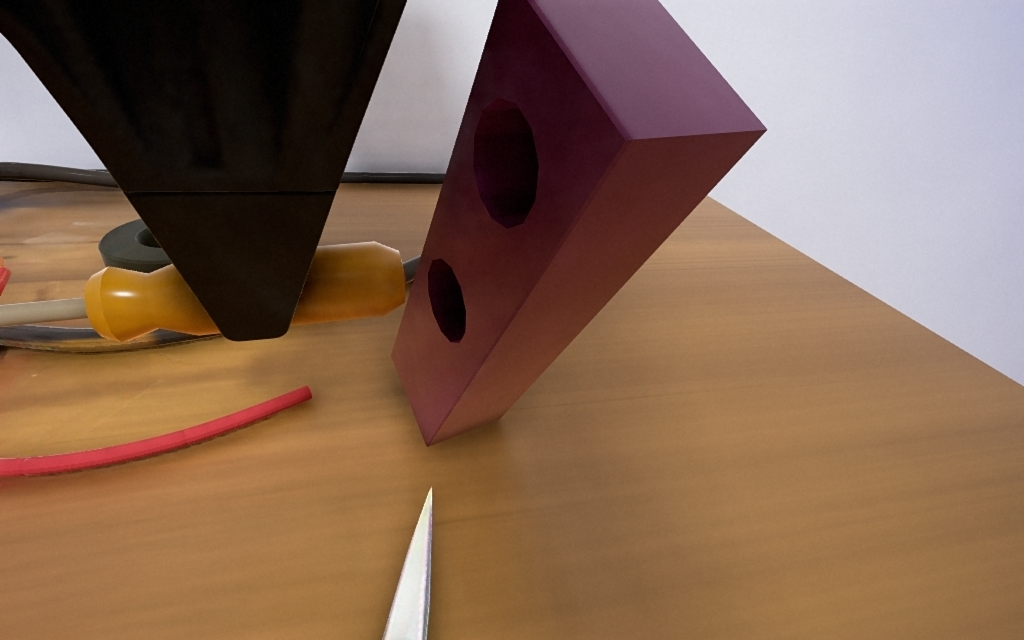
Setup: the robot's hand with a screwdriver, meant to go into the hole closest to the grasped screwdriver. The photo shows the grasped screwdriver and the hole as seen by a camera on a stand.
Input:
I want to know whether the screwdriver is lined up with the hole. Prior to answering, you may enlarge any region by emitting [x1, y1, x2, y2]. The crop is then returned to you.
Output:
[150, 100, 560, 510]
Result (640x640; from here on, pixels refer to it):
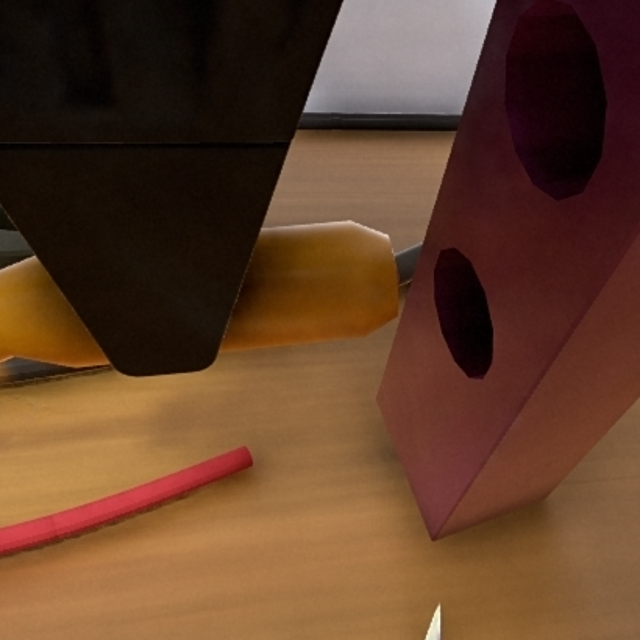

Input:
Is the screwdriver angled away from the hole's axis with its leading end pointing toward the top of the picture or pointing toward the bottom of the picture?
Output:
Down

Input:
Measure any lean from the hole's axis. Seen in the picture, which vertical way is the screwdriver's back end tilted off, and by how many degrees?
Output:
Up, 6°

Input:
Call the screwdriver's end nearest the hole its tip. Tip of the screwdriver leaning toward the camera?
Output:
Yes

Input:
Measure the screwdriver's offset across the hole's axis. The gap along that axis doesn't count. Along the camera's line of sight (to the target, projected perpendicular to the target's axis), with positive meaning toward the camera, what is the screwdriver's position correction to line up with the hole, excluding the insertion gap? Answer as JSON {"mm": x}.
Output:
{"mm": 8.6}

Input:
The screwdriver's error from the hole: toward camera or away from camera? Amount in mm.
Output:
Away from camera, 8.6 mm.
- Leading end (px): (399, 275)
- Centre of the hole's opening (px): (461, 314)
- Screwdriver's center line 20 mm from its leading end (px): (252, 290)
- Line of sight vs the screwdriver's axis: 83 deg
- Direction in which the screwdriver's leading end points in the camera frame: [0.94, -0.12, 0.31]
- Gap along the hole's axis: 4.8 mm
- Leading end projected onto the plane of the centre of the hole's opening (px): (429, 269)
